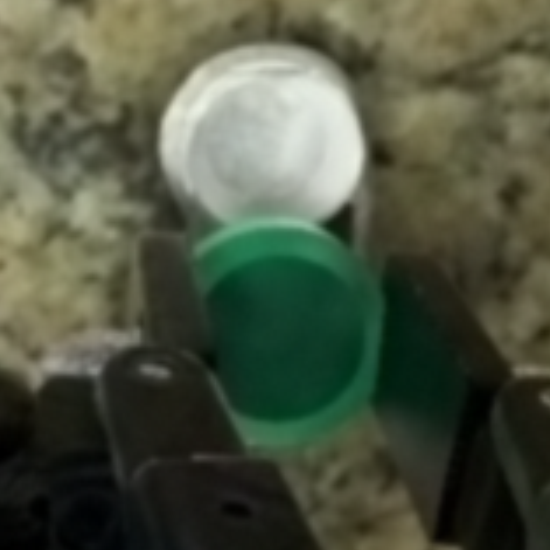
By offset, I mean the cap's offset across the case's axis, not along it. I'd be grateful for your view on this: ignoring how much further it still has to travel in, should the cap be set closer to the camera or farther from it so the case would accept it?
closer

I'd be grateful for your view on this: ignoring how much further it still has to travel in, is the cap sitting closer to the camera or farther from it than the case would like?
farther

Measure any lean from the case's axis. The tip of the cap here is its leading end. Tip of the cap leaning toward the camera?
No

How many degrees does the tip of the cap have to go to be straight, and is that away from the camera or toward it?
12°, toward the camera

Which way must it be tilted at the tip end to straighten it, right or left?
right

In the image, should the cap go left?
No

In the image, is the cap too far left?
Yes
